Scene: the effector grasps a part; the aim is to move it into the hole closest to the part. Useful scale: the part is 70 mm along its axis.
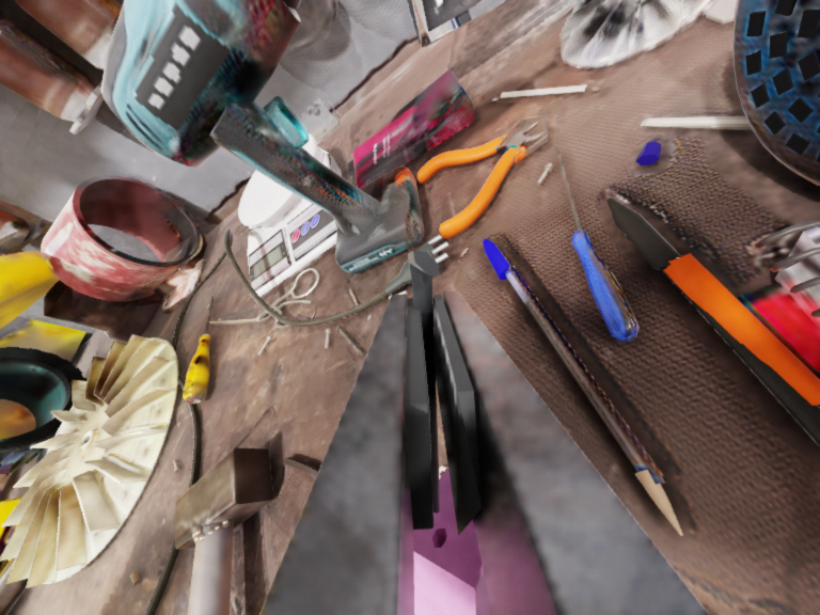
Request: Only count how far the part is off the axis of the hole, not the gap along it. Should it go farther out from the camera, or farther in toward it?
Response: Farther out from the camera, 1.6 mm.

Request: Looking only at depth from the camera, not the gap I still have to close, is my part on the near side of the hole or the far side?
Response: It's on the near side.

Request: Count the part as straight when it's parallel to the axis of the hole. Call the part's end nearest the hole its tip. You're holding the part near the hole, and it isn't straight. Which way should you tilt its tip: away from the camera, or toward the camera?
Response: toward

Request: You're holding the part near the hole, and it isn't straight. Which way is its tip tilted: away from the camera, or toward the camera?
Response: away

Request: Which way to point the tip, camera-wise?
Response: Toward the camera.
